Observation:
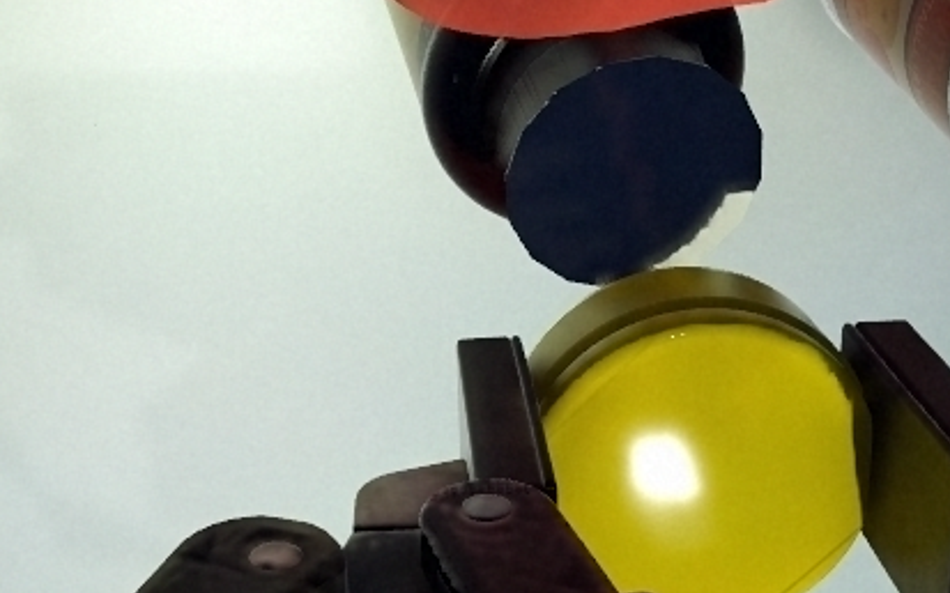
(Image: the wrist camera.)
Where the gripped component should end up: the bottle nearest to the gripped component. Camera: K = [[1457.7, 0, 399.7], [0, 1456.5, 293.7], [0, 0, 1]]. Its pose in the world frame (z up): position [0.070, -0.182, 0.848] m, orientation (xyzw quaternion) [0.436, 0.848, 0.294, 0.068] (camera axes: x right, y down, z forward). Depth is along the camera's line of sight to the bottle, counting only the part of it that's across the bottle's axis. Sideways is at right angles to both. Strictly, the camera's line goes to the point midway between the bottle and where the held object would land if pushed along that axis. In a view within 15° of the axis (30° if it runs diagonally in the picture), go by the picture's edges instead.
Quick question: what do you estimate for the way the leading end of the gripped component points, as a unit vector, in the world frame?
[0.09, 0.21, -0.97]
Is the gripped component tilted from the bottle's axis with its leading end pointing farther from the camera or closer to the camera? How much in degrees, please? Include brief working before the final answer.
If it were straight, the gripped component would be seen about 43° from end-on
It's seen about 30° from end-on
Its rear end leans 43 - 30 = 13° closer to the camera, so its leading end points farther from the camera
So: 13° farther
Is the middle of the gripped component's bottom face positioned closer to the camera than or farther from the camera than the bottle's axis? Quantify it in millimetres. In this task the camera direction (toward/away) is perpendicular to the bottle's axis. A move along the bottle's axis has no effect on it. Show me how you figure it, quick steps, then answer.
Leading end at (674, 422), bottle at (635, 178)
Gap along the axis ≈ 38.4 mm
Pushed straight on, it lands at (593, 249)
Its miss has a component of 44.7 px farther from the camera
Scale that way ≈ 5.94 px/mm
Offset = 44.7 / 5.94 = 7.5 mm
So: 7.5 mm farther
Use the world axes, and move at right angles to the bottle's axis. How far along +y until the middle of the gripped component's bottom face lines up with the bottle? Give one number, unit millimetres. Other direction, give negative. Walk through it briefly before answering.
Move right ≈ 9.5 mm, along [-0.91, 0.42, 0.00]
Move farther from the camera ≈ -7.5 mm, along [0.42, 0.91, 0.00]
y: 9.5 × 0.42 + -7.5 × 0.91 = -2.8 mm
So: -2.8
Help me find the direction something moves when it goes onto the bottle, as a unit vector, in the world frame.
[0.00, 0.00, -1.00]
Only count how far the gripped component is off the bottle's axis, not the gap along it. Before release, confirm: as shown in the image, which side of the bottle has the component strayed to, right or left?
Left
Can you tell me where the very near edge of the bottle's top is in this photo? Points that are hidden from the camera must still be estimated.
(584, 74)
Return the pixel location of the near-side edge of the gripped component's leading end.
(603, 286)
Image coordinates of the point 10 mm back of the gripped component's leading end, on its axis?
(692, 464)
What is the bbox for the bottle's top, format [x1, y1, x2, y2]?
[505, 56, 763, 288]
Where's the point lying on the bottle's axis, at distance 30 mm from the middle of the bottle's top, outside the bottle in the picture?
(704, 302)
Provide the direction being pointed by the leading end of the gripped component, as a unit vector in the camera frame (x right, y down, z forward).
[-0.03, -0.38, 0.92]
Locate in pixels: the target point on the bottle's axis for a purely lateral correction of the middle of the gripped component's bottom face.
(726, 343)
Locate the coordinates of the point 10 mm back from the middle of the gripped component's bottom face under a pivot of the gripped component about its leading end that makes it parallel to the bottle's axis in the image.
(700, 478)
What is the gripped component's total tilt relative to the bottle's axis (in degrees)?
13
